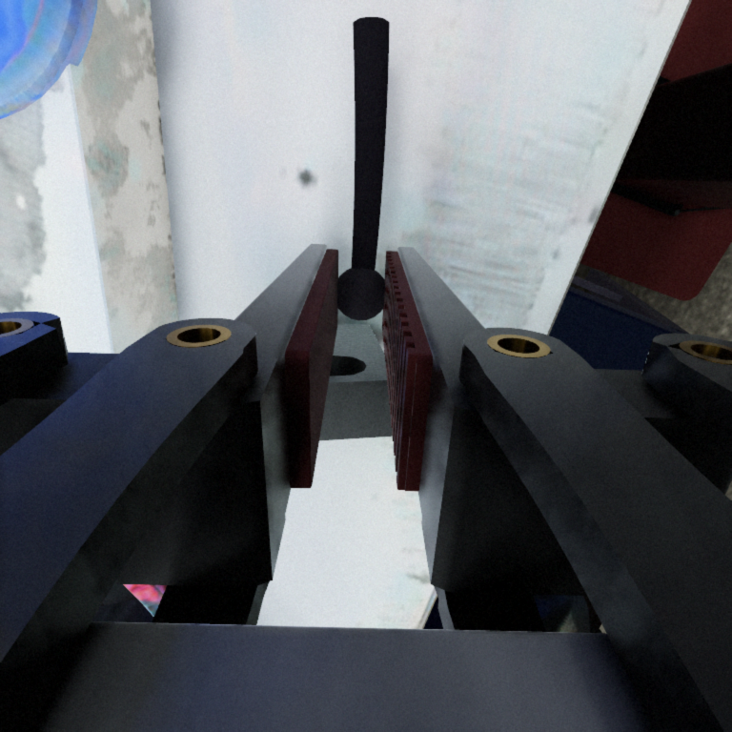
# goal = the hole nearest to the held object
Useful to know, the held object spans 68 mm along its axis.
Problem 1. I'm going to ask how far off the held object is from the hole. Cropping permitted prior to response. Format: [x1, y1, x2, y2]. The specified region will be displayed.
[130, 80, 500, 450]
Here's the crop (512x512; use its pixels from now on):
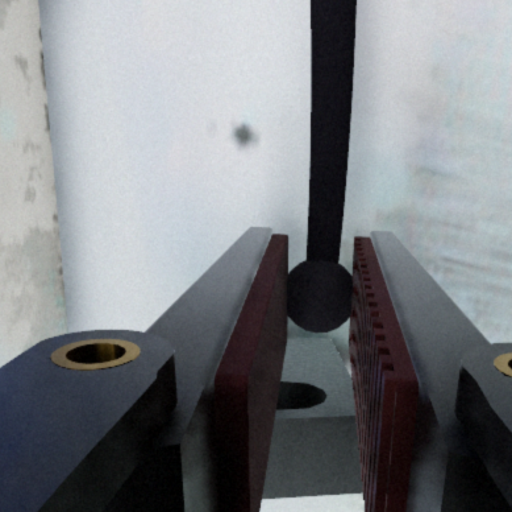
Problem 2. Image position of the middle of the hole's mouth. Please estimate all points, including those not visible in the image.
(280, 394)
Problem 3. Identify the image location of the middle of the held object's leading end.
(318, 332)
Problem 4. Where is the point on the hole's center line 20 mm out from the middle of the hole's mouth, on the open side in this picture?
(280, 300)
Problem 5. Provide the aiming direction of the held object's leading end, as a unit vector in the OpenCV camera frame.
[-0.03, 0.93, 0.35]
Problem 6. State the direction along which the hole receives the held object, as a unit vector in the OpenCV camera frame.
[-0.03, 0.92, 0.39]
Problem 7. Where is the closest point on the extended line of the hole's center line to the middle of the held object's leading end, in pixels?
(280, 329)
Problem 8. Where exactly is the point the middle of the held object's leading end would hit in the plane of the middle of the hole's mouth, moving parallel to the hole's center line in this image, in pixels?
(317, 398)
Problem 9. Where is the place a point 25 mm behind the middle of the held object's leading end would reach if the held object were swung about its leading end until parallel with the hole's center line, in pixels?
(321, 200)
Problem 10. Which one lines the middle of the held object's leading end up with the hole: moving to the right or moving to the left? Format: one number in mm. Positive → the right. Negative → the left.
-7.5
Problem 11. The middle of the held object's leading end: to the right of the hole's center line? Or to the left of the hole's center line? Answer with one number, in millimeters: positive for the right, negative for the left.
7.5
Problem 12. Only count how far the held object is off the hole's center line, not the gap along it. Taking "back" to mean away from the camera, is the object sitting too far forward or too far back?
too far forward
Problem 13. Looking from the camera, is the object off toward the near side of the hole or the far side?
Near side
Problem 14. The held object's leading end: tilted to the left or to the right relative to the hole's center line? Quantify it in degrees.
0.2 deg left
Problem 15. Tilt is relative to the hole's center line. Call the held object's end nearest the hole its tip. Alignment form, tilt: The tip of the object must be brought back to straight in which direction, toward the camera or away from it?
The tip must be brought back 2.0° away from the camera.
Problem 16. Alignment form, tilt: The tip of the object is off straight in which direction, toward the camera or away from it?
The tip is off straight by 2.0° toward the camera.
